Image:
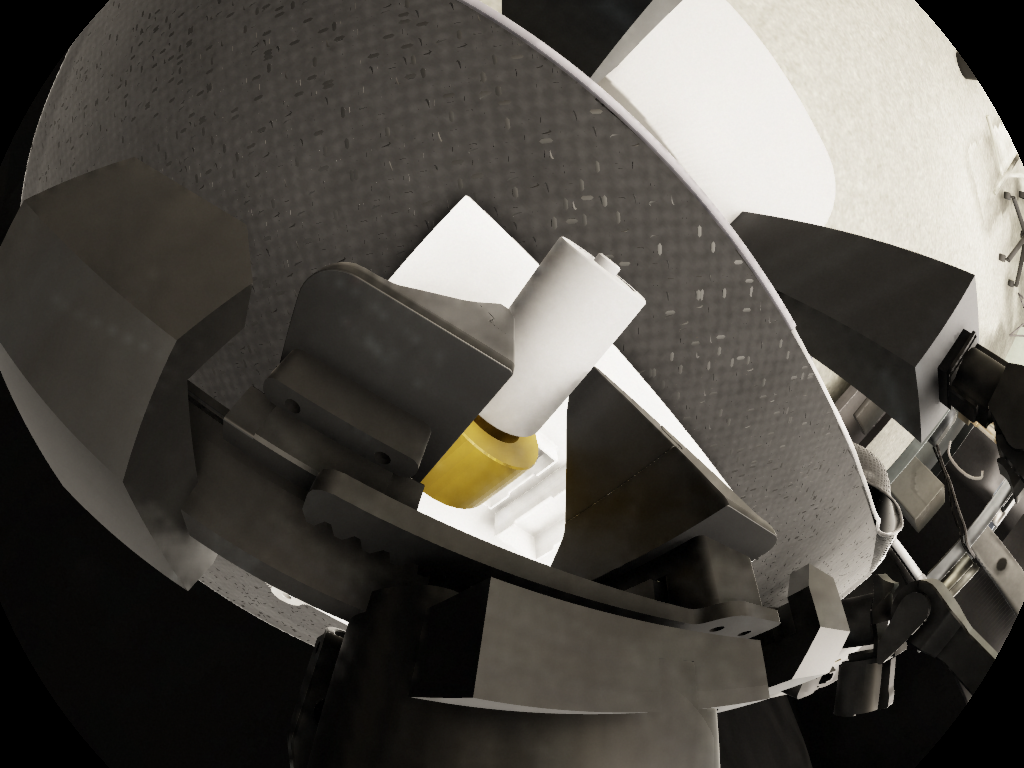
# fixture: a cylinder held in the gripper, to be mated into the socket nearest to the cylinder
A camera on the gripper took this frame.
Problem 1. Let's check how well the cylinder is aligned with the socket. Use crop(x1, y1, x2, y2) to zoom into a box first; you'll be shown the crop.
crop(400, 220, 730, 550)
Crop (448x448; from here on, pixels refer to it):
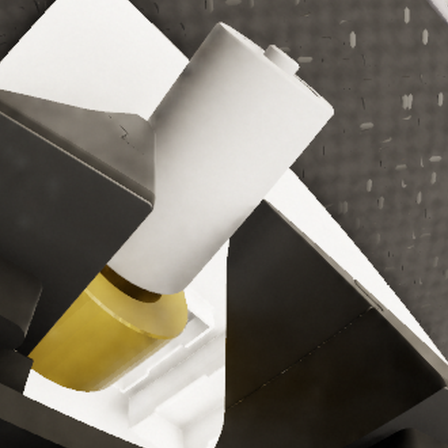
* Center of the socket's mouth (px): x=117, y=249
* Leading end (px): x=135, y=248
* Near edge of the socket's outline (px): x=95, y=268
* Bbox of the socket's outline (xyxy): [68, 200, 162, 303]
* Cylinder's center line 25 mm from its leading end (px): x=192, y=175
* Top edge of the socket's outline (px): x=74, y=200
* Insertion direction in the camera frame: [-0.71, 0.63, 0.31]
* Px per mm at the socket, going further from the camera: 1.5
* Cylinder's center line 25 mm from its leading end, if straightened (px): x=207, y=185
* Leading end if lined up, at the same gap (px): x=128, y=240
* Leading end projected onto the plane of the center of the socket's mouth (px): x=125, y=258
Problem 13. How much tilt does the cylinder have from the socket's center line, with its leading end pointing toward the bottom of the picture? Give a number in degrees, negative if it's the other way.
+10
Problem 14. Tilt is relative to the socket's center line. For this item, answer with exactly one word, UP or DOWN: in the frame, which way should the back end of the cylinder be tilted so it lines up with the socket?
DOWN
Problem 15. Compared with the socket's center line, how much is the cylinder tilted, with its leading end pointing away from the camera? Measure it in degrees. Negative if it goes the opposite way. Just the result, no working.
+7
